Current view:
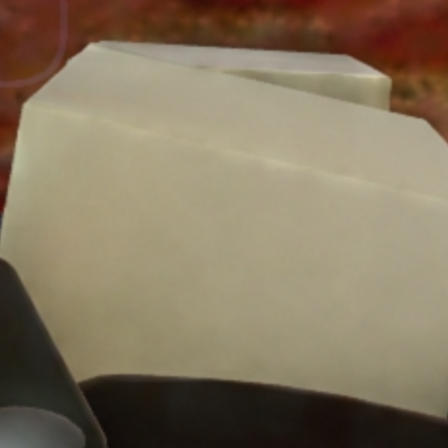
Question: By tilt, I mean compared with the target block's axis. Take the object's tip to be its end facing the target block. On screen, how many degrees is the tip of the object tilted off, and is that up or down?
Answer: 4°, up

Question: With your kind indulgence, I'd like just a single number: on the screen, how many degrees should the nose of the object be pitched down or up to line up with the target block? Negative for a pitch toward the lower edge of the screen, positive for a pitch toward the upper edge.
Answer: -4°

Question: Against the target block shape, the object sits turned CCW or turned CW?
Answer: CW

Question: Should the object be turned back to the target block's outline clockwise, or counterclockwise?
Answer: counterclockwise

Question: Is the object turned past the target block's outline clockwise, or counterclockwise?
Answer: clockwise
